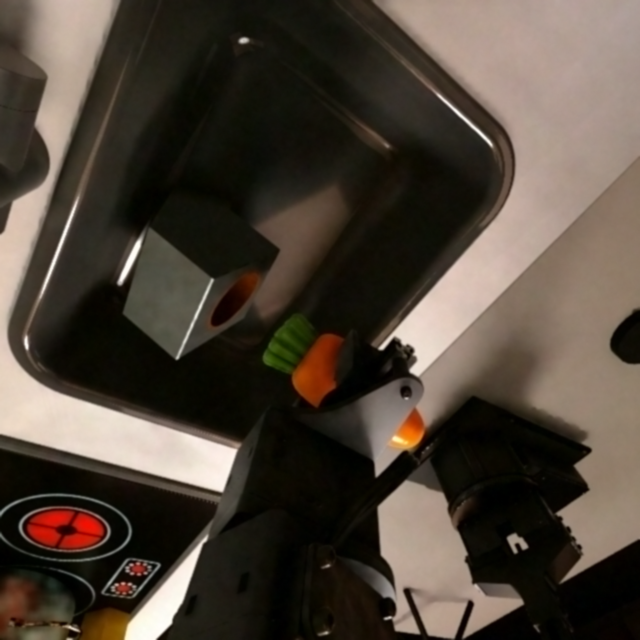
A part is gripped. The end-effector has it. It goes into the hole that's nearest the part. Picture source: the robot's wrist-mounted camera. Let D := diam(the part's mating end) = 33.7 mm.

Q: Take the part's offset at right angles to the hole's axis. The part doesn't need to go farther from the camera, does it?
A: Yes, it does.

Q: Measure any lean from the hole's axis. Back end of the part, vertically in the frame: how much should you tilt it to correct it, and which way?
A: 3.1°, down

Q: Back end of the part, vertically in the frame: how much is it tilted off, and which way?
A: 3.1°, up

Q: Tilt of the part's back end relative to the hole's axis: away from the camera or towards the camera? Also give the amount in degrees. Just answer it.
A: 3.6° away

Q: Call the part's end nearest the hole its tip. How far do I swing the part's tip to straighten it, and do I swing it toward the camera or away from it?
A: 3.6°, away from the camera
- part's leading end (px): (275, 332)
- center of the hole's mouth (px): (235, 300)
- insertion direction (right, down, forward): [-0.77, -0.62, 0.11]
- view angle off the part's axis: 83.2°
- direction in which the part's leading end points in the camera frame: [-0.81, -0.59, 0.05]
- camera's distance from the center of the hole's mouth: 22.1 cm

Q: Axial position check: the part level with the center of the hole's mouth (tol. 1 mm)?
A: no
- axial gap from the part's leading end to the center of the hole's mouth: 29.2 mm
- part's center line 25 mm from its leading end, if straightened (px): (312, 362)
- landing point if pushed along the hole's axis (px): (233, 297)
